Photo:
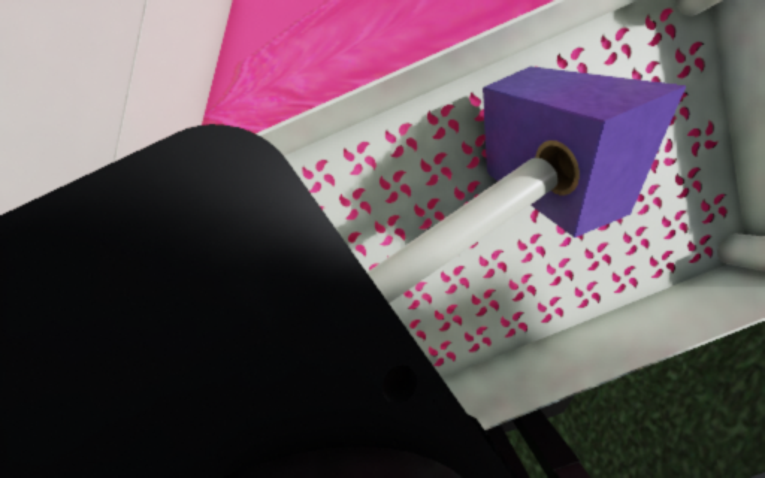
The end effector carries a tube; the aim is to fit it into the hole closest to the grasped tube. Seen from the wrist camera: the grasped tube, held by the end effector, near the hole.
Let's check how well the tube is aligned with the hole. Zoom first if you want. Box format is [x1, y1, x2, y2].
[400, 60, 640, 300]
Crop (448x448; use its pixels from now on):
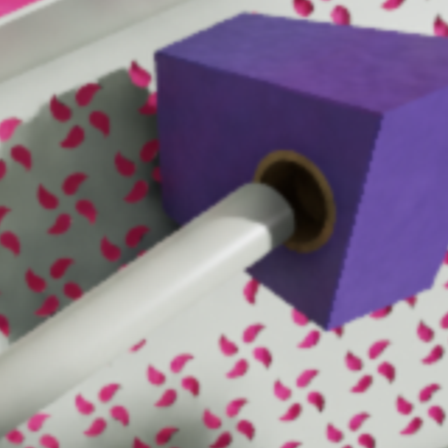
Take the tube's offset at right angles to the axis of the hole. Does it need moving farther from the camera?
No.
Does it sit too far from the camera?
Yes.
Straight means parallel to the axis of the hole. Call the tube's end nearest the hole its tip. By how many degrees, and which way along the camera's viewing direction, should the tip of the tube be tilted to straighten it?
4° toward the camera
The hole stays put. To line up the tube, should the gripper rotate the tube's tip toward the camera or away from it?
Rotate the tip 4° toward the camera.
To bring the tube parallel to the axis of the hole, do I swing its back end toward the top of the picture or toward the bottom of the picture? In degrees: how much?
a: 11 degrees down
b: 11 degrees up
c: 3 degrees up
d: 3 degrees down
b
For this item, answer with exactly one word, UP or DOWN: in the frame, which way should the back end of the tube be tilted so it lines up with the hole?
UP
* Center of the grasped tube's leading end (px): (263, 213)
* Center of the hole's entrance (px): (290, 202)
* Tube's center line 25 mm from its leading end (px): (184, 268)
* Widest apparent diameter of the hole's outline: 88 px
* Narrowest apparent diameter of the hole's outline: 63 px
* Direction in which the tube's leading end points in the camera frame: [0.82, -0.57, 0.04]
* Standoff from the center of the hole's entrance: 5.0 mm
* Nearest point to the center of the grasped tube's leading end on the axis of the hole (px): (271, 210)
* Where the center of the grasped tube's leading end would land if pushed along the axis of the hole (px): (281, 205)
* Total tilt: 12 degrees
